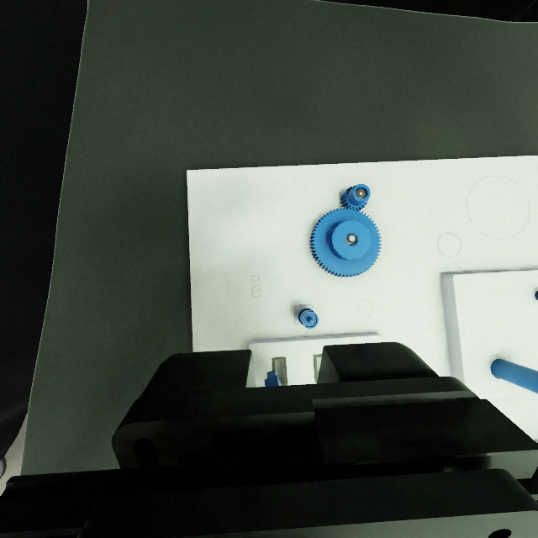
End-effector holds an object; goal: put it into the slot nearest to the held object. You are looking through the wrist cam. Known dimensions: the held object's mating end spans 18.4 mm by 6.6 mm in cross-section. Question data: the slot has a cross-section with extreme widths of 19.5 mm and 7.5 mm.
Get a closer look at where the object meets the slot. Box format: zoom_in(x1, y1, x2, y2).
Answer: zoom_in(220, 320, 320, 420)
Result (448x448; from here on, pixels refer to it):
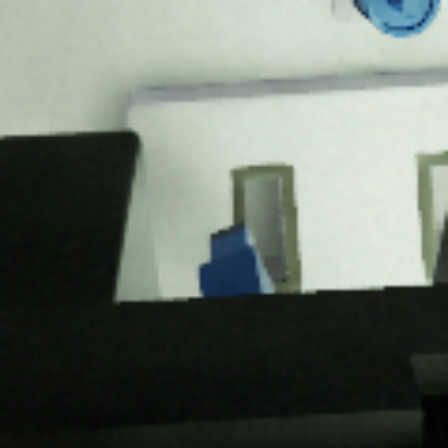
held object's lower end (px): (247,275)
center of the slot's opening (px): (266,230)
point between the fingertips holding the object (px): (247,337)
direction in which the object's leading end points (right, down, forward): [-0.02, -0.09, 1.00]
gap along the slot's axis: 19.9 mm
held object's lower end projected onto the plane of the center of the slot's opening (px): (241,224)
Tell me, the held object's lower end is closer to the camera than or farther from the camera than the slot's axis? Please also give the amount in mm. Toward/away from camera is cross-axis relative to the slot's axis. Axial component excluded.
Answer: closer, 1.8 mm
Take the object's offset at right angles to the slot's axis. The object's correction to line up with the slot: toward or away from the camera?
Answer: Away
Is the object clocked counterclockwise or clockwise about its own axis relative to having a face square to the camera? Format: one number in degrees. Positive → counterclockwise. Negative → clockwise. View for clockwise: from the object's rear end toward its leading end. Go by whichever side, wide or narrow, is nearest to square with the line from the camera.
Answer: 18
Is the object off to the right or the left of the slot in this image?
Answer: The left
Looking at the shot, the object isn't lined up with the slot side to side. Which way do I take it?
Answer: Right
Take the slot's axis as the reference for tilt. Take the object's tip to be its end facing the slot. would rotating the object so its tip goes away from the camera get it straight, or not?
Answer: yes
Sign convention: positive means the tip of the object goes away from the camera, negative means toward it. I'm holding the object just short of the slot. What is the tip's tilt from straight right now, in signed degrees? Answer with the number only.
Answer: -8
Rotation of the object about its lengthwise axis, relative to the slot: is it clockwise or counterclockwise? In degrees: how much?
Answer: counterclockwise, 19°
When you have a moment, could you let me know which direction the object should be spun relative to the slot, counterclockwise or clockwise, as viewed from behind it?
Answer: Clockwise
